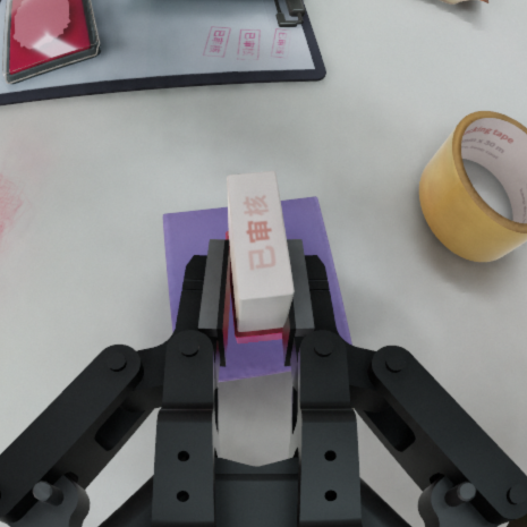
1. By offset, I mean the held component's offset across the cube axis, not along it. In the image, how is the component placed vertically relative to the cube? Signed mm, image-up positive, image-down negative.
-4 mm

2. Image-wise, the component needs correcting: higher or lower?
Higher

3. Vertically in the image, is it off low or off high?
Low

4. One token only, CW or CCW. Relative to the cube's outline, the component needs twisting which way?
CCW

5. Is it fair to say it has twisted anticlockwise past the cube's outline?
No

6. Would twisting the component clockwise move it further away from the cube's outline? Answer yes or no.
Yes

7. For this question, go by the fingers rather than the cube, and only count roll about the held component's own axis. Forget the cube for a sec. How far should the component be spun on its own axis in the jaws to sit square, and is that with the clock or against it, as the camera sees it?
6.4 degrees with the clock

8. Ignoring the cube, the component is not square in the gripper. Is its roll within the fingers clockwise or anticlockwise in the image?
Anticlockwise

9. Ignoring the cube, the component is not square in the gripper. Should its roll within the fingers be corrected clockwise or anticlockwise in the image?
Clockwise

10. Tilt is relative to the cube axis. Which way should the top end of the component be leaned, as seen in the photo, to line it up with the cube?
Right

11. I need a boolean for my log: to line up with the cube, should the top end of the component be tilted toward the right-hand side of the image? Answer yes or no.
yes

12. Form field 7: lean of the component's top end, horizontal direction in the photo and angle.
Left, 3.8°
